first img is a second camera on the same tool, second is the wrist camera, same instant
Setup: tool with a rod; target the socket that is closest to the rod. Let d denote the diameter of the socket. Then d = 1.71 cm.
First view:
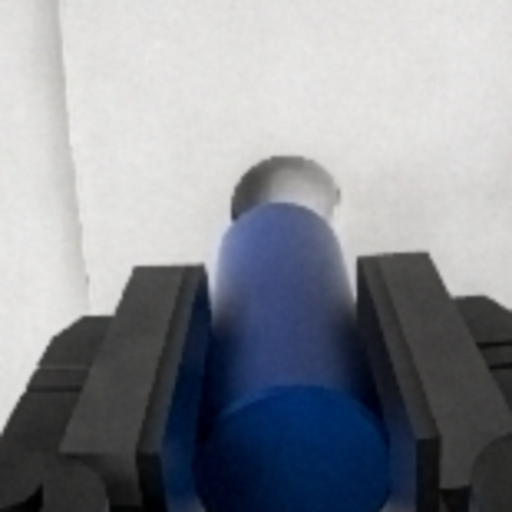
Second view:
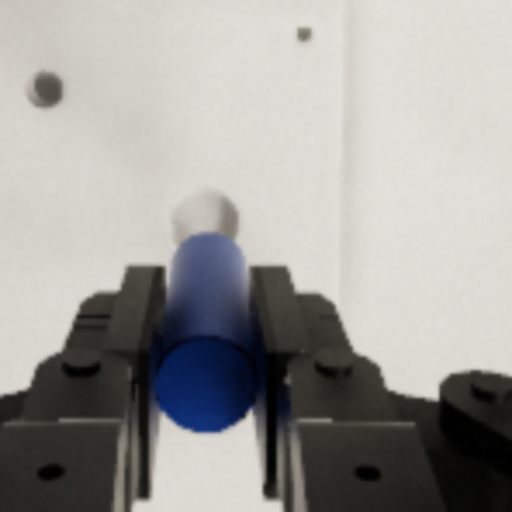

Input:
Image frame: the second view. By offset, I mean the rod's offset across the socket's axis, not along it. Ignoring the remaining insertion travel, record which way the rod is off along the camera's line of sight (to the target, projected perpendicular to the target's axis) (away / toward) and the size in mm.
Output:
Away, 1.5 mm
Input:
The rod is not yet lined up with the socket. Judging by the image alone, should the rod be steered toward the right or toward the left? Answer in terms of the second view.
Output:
Toward the left
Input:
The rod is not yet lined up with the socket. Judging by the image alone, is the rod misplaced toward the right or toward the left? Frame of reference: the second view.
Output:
Toward the right
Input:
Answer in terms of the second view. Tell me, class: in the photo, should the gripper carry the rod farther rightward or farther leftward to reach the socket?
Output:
It should carry it farther leftward.
